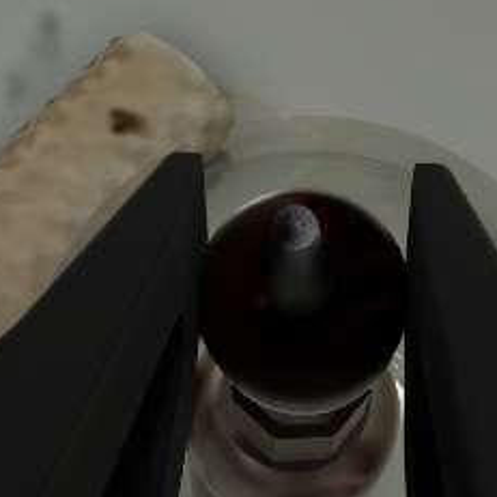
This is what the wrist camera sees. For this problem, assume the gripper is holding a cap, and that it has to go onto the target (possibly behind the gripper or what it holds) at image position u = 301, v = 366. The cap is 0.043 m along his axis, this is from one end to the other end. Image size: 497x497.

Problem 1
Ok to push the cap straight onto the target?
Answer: No. Tilt the cap's back end 2° to the right and 11° away from the viewer, pivoting on its bottom. Move the cap 4 mm toward the viewer. Then slide it straight on.
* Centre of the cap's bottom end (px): (304, 313)
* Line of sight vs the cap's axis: 8°
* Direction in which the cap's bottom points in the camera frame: [0.00, 0.40, 0.92]
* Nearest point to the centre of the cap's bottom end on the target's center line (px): (303, 352)
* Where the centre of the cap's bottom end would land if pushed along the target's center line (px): (302, 329)
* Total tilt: 11°
